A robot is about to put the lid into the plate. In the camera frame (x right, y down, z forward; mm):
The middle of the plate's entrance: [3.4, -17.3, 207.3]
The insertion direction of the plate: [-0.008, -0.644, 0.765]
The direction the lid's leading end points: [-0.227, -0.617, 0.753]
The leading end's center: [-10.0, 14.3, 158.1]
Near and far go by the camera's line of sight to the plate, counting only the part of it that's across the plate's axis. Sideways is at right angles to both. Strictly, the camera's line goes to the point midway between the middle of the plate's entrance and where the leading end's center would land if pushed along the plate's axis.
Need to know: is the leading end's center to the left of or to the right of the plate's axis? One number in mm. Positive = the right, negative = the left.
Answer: -14.0

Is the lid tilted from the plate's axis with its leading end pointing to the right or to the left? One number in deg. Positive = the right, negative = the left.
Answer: -12.7

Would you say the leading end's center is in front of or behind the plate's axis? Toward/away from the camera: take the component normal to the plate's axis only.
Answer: In front

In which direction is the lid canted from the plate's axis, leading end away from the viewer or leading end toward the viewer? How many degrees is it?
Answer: 1.0° away
